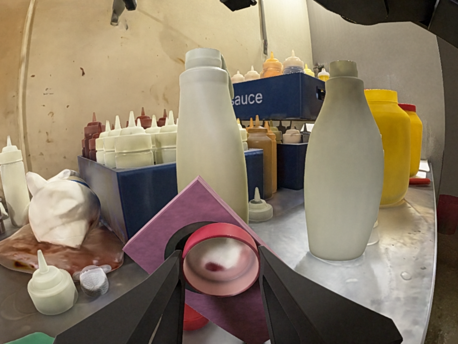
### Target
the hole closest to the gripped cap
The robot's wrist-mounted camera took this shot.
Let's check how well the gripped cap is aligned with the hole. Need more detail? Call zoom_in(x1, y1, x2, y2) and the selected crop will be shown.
zoom_in(150, 160, 300, 310)
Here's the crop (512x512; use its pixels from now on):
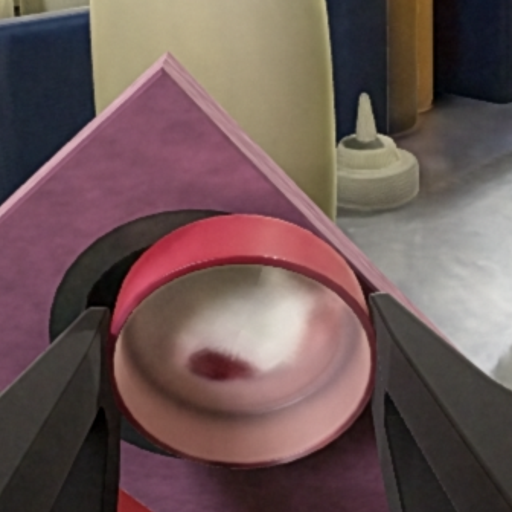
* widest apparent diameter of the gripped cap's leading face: 241 px
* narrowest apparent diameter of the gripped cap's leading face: 196 px
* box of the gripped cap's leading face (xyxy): [119, 210, 359, 408]
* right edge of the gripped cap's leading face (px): (360,317)
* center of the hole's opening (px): (199,347)
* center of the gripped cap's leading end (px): (240,317)
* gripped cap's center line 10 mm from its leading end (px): (242,356)
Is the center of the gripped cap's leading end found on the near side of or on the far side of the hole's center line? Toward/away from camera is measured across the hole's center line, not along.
near side
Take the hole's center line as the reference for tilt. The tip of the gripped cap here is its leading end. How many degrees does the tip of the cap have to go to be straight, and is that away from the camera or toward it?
3°, away from the camera
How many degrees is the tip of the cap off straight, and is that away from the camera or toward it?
3°, toward the camera
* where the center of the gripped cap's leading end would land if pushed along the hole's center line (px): (240,306)
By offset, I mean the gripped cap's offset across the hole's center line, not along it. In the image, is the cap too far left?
No
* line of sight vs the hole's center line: 33°
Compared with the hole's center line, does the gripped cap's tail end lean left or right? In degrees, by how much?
right, 1°
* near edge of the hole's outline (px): (200,238)
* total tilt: 3°
